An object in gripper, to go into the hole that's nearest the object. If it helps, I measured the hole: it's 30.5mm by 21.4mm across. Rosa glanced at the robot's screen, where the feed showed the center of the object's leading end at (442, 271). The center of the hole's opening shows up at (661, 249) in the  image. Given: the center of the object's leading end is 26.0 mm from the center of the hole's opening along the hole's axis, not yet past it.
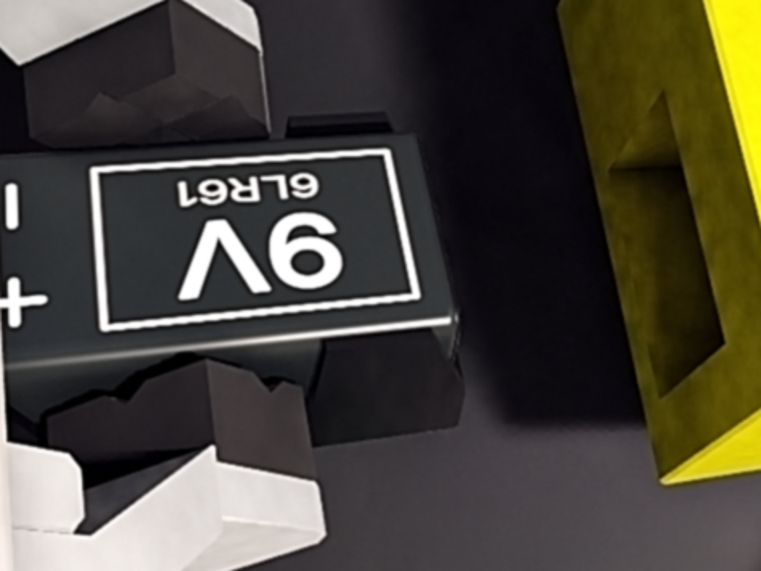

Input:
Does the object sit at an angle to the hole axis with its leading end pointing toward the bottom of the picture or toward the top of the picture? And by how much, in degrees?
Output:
Up, 1°

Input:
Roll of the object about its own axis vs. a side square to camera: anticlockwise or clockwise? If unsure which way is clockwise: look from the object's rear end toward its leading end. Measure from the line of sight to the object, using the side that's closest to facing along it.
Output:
Anticlockwise

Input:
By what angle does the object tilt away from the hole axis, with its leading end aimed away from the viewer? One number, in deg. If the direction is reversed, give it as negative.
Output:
-3

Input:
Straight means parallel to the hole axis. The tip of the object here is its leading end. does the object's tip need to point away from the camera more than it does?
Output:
yes

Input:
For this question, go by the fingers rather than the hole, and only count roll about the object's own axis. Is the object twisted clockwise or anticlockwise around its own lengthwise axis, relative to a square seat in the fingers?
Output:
Anticlockwise

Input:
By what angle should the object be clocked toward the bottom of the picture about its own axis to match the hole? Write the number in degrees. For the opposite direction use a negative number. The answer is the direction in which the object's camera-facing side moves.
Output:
13

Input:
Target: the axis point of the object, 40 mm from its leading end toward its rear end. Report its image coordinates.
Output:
(38, 310)

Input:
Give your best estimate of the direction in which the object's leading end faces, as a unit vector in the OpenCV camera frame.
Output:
[0.93, -0.09, 0.35]

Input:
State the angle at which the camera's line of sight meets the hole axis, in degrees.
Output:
67°

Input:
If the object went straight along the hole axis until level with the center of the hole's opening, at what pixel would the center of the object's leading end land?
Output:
(662, 252)
